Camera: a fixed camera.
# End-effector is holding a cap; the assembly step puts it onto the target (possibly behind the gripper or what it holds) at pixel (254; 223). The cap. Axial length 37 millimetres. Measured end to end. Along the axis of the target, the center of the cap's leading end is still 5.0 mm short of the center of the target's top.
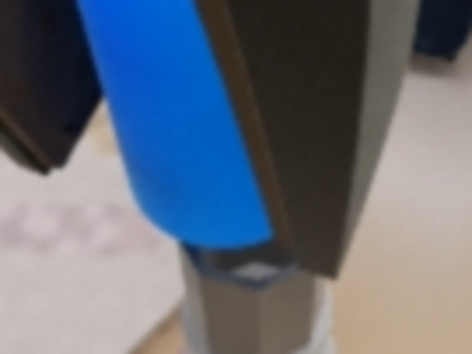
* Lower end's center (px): (228, 163)
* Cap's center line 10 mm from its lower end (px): (221, 104)
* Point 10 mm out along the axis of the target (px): (251, 165)
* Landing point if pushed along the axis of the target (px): (230, 191)
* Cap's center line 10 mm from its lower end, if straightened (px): (221, 100)
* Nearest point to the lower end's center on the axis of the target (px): (252, 196)
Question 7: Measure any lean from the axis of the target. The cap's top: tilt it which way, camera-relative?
Away from the camera.
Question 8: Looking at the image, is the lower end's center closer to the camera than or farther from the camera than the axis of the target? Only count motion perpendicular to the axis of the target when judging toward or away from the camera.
Farther
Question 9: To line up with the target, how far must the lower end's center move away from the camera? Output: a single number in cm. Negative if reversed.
-0.54
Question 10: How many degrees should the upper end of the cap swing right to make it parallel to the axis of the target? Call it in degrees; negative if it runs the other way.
0
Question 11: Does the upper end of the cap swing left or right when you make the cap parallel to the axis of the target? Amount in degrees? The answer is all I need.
0°
